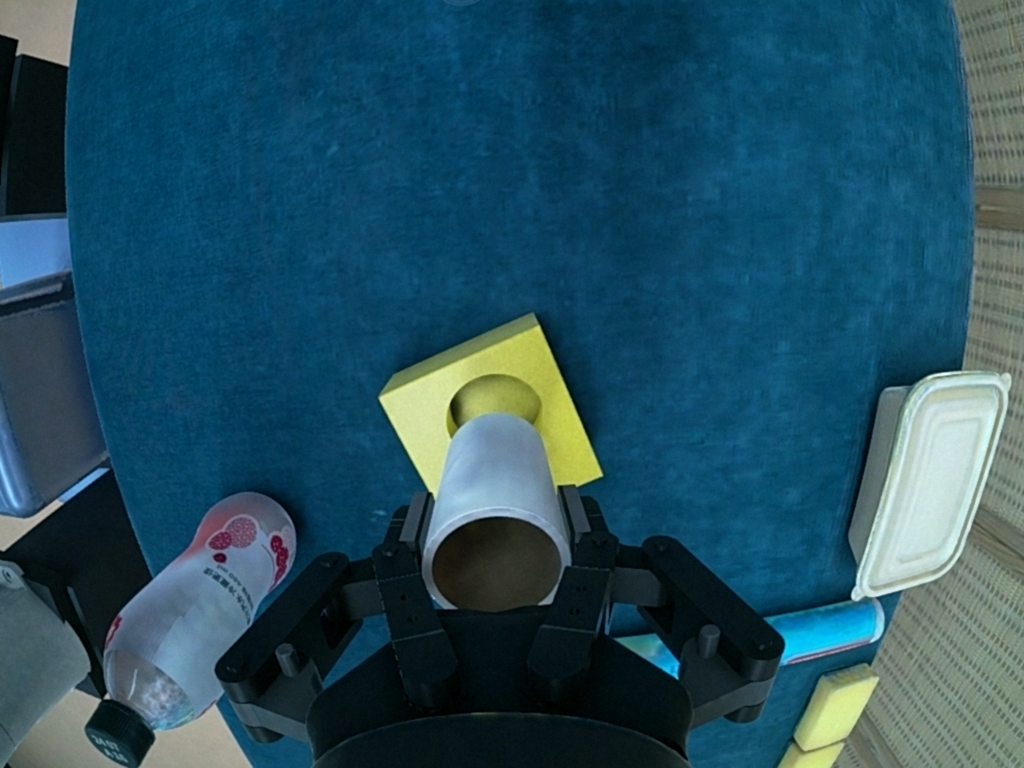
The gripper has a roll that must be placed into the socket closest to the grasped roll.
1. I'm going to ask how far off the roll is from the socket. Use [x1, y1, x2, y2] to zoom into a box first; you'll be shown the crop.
[280, 330, 610, 660]
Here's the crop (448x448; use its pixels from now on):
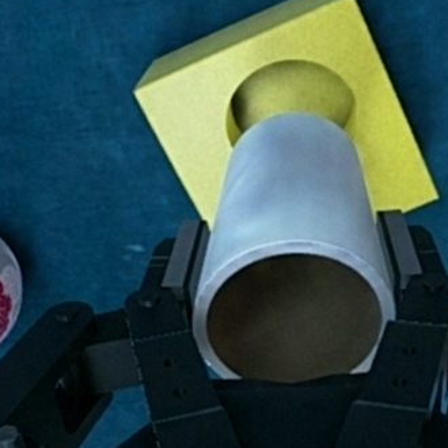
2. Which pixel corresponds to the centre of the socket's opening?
(291, 121)
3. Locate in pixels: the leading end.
(293, 173)
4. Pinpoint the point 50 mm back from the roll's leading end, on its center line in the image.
(293, 238)
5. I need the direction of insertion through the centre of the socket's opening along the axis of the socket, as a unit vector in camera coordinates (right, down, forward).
[-0.03, -0.28, 0.96]
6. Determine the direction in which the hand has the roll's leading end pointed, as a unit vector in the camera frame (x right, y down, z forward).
[-0.03, -0.24, 0.97]
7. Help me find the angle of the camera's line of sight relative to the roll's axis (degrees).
22.0°
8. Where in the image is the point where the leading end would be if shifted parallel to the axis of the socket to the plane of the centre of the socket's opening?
(293, 142)
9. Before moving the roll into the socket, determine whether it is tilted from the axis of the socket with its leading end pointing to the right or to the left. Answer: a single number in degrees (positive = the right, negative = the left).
+0.1
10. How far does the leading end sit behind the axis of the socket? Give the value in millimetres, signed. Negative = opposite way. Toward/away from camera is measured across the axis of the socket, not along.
+8.6
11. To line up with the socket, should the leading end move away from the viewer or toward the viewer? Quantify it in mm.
toward, 8.6 mm
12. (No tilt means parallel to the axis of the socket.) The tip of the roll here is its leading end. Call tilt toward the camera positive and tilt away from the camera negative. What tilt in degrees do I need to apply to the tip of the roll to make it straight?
+2.5°
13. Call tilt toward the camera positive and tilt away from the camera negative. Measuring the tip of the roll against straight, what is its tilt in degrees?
-2.5°
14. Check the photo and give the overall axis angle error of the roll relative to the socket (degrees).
2.5°
